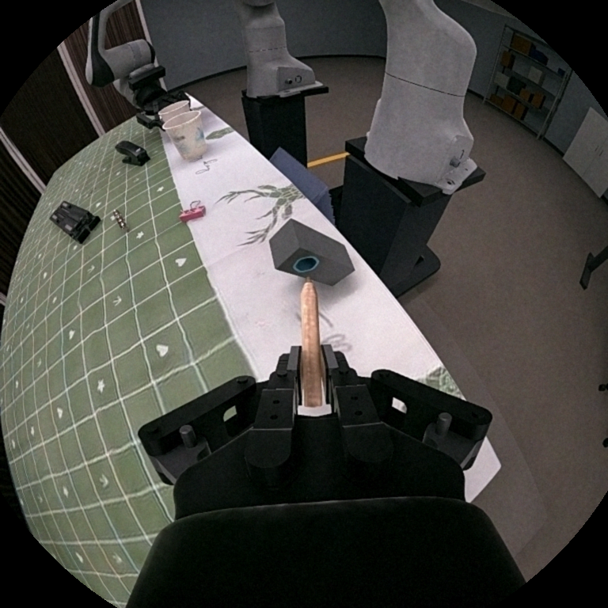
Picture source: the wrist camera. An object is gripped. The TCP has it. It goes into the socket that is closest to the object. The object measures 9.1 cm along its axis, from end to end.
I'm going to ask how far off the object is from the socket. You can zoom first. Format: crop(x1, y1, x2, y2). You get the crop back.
crop(240, 230, 360, 350)
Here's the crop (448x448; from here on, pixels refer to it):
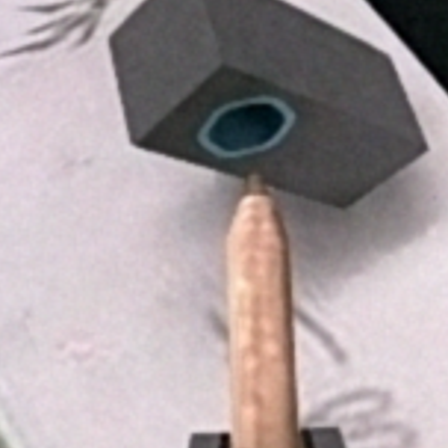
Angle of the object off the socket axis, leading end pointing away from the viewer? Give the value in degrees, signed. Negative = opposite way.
-6
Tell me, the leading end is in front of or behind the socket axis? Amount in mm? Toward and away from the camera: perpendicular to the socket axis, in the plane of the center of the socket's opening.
11.4 mm in front
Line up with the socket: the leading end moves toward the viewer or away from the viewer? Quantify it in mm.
11.4 mm away
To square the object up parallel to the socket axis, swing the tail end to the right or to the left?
right
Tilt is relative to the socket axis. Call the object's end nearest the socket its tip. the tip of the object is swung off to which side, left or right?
right
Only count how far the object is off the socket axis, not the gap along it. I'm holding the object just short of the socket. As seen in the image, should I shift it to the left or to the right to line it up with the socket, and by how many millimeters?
To the right, 1.3 mm
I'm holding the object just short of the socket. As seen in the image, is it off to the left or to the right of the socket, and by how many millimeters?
To the left, 1.3 mm
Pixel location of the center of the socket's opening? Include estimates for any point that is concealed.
(246, 127)
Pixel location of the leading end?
(255, 177)
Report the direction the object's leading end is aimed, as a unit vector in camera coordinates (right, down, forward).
[-0.03, -0.95, 0.32]
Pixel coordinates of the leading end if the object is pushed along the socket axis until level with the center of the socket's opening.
(232, 100)
